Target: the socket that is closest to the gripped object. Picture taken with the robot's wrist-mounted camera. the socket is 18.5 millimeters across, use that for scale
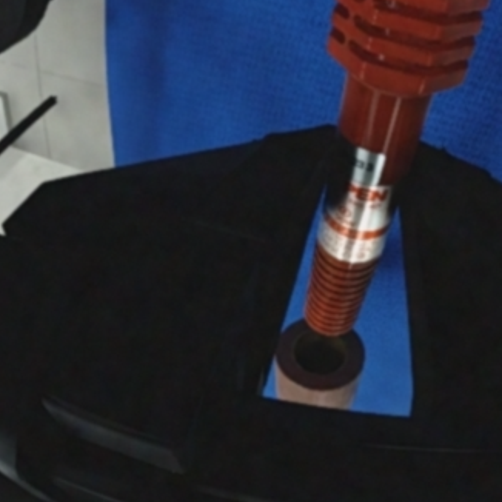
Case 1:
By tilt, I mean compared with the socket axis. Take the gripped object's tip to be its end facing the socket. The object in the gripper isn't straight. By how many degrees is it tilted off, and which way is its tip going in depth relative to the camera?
5°, tip away from the camera

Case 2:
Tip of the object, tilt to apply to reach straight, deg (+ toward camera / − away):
5°

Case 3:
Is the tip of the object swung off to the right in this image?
No.

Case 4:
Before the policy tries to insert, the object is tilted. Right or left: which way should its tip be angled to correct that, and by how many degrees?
Right, 4 degrees
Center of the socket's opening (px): (320, 351)
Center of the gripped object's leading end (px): (330, 313)
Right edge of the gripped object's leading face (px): (356, 316)
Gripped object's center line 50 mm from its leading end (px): (359, 204)
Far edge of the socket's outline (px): (322, 330)
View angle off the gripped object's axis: 31°
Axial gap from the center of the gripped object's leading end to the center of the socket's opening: 24.2 mm
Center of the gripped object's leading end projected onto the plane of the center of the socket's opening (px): (325, 351)
